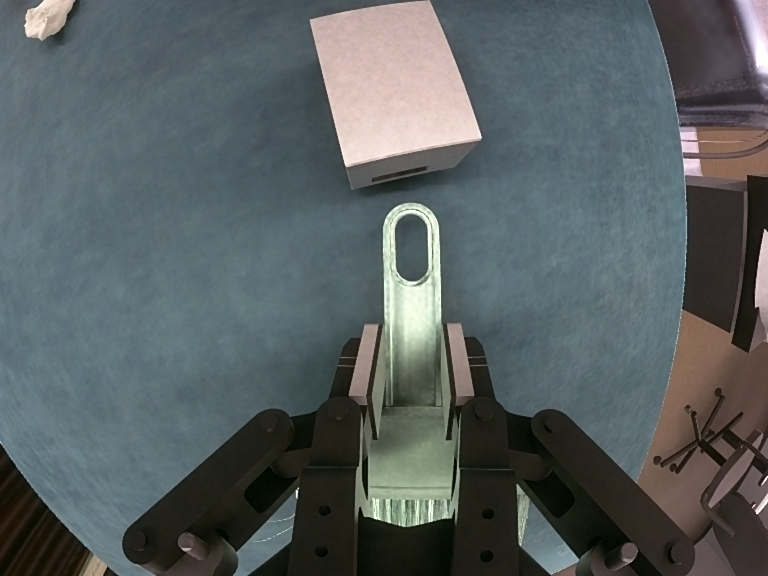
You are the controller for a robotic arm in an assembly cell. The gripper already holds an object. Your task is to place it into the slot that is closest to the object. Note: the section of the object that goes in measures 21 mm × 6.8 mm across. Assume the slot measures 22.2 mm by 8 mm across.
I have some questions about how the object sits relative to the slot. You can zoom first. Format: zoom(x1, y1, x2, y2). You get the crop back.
zoom(280, 100, 580, 400)
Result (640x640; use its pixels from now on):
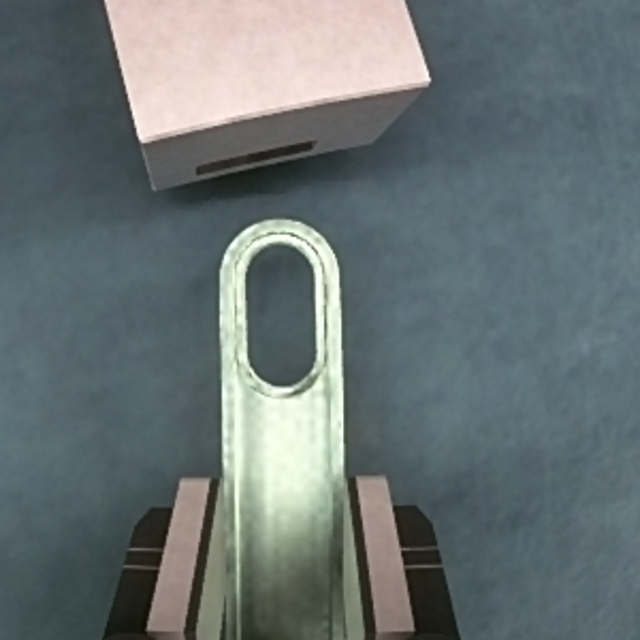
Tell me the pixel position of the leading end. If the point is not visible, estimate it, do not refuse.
(277, 220)
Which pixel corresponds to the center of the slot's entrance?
(256, 157)
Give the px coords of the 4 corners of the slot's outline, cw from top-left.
(195, 166), (318, 139), (311, 150), (195, 176)
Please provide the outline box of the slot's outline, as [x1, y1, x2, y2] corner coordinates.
[195, 139, 318, 176]
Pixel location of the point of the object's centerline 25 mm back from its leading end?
(281, 364)
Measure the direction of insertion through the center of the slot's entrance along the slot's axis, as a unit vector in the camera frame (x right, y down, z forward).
[-0.24, -0.96, -0.10]
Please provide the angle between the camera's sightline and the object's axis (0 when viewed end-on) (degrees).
83
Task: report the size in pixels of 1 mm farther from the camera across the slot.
1.2
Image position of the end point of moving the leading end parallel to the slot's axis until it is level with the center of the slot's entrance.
(259, 152)
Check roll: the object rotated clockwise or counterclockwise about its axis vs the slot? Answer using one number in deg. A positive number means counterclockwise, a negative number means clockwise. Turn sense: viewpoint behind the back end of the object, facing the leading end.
+8
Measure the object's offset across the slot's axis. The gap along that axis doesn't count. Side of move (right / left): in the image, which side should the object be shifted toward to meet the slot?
Left
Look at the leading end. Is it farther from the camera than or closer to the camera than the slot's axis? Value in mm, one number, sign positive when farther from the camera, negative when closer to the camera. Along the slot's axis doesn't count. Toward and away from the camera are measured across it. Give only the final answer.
-3.4
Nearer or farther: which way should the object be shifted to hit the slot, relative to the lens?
Farther
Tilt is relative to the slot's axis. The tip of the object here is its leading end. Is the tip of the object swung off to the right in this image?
Yes.
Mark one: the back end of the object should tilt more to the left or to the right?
right
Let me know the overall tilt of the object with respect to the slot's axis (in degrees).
13
